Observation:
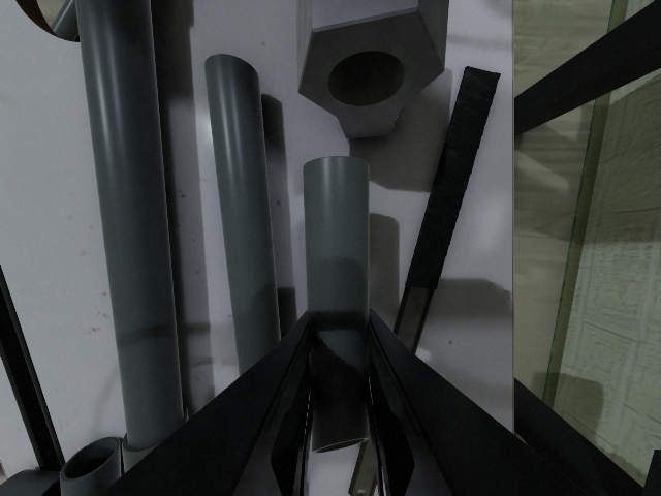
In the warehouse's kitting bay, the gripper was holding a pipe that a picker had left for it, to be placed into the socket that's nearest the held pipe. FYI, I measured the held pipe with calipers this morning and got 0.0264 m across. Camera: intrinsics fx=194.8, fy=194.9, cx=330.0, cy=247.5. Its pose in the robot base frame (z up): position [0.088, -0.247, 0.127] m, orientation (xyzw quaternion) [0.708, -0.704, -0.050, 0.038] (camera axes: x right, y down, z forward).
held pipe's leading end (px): (335, 167)
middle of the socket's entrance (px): (365, 83)
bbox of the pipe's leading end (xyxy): [302, 155, 368, 176]
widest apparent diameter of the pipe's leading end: 66 px
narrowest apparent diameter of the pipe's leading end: 21 px
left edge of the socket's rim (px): (328, 86)
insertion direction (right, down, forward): [0.00, -0.99, -0.13]
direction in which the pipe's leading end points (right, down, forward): [-0.02, -0.99, -0.10]
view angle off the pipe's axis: 73 deg
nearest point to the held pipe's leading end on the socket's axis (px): (363, 166)
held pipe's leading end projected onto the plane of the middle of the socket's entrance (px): (336, 88)
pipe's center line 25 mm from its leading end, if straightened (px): (335, 230)
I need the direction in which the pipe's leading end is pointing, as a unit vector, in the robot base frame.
[1.00, 0.02, -0.02]
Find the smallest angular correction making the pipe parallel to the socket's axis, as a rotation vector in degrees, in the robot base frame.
[0, -1, -1]
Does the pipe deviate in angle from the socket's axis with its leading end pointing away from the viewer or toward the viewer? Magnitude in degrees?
1 deg away
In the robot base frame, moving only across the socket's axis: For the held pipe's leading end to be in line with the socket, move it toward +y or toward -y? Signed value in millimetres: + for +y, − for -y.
-10.7
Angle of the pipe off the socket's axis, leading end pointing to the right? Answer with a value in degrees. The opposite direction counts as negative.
-1
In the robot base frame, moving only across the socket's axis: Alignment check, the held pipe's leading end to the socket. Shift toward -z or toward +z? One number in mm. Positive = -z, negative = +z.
-2.6
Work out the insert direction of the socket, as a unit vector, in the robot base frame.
[1.00, 0.00, 0.00]
